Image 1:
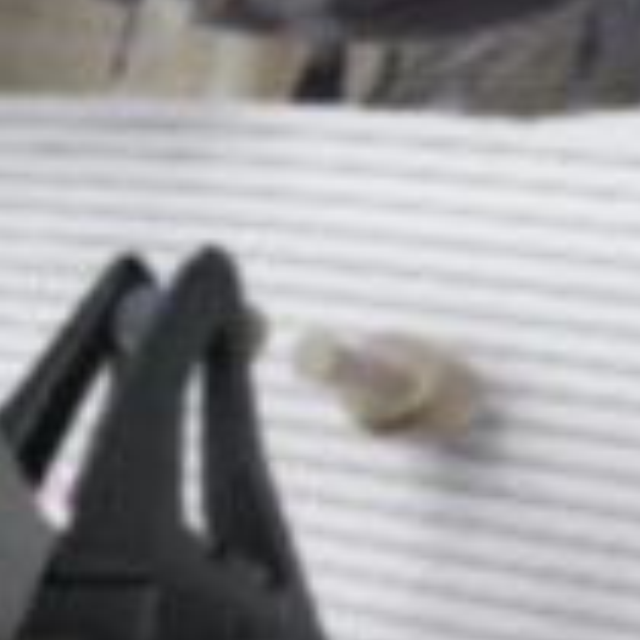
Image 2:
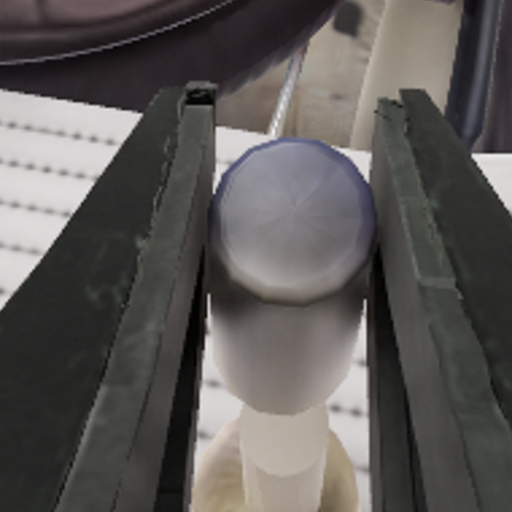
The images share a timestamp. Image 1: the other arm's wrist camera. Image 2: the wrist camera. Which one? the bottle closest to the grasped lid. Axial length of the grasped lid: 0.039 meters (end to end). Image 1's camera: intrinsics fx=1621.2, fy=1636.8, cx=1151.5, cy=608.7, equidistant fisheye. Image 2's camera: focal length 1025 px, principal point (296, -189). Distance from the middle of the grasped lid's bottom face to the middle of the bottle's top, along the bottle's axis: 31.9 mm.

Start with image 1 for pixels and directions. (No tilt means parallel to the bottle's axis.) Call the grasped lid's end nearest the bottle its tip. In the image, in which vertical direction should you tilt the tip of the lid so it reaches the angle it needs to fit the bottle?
Down
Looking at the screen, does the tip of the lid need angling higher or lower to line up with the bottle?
Lower
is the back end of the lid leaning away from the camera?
no
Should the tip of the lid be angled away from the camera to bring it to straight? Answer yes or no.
no
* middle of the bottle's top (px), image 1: (312, 357)
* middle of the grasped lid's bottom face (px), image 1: (239, 335)
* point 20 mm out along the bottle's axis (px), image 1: (268, 343)
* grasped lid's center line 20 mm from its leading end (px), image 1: (189, 327)
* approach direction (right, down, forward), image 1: [0.02, 0.02, 1.00]
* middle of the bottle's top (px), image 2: (284, 423)
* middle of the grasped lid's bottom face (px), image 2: (283, 337)
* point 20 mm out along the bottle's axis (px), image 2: (284, 371)
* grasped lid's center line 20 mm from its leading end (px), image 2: (288, 282)
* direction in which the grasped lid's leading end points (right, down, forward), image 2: [-0.03, 0.65, 0.76]
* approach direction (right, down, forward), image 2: [-0.01, 0.72, 0.70]
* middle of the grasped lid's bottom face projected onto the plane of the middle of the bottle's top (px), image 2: (283, 425)
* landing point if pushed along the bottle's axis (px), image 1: (311, 358)
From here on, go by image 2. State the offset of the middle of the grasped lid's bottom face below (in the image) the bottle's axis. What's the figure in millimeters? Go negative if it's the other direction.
0.3
